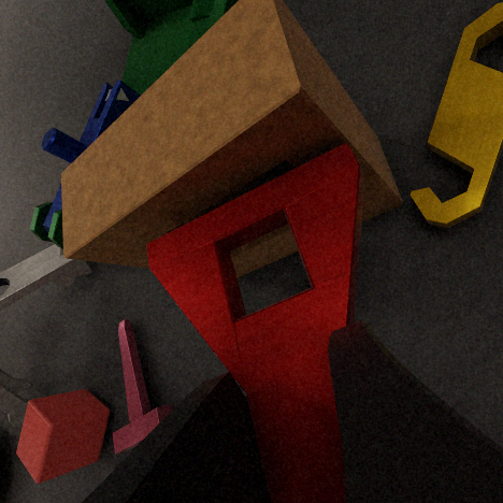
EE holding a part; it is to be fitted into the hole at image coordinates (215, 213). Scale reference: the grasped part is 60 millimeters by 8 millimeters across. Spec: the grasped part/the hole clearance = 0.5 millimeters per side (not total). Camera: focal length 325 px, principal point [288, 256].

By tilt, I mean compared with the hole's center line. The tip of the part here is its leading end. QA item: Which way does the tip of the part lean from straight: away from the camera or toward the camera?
The tip leans 8.7° away from the camera.
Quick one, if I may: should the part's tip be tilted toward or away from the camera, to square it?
Toward
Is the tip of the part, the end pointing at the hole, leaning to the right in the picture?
No
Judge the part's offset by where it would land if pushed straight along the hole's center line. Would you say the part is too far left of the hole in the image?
No
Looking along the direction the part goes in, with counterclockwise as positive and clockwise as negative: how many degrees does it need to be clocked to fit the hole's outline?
15.2°
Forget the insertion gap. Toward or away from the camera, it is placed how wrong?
Too much toward the camera
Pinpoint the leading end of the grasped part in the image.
[246, 202]
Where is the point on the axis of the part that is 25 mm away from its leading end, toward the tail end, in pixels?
[271, 285]
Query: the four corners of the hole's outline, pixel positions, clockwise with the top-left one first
[143, 246], [285, 159], [303, 172], [165, 250]
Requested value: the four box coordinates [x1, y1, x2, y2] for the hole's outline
[143, 159, 303, 250]
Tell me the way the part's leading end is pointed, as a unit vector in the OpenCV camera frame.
[-0.29, -0.85, 0.43]
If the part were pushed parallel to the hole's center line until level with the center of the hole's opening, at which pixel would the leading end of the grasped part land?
[241, 181]
